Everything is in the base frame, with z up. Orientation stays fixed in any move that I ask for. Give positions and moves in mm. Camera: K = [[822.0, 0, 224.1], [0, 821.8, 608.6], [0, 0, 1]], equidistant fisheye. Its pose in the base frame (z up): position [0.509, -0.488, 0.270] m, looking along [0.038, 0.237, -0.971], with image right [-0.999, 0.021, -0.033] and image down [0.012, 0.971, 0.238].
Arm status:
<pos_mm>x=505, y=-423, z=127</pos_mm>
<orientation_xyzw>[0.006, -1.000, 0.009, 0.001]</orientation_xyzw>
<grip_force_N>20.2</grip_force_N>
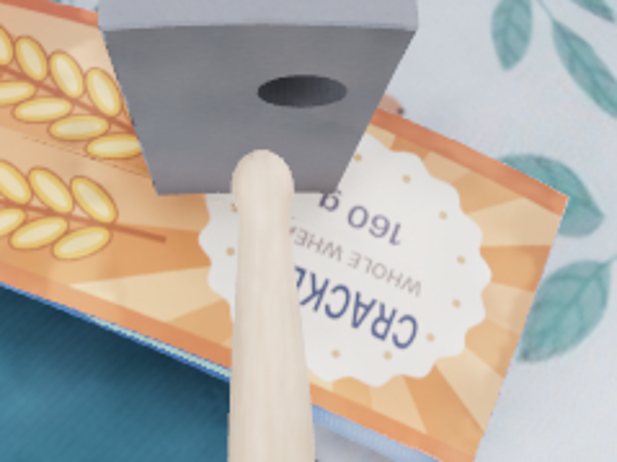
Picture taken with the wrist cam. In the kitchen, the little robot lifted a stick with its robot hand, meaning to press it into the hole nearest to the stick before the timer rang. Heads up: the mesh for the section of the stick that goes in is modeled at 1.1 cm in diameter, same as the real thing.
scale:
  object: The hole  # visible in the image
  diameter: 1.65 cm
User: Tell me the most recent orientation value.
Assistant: [0.006, -1.000, 0.009, 0.001]
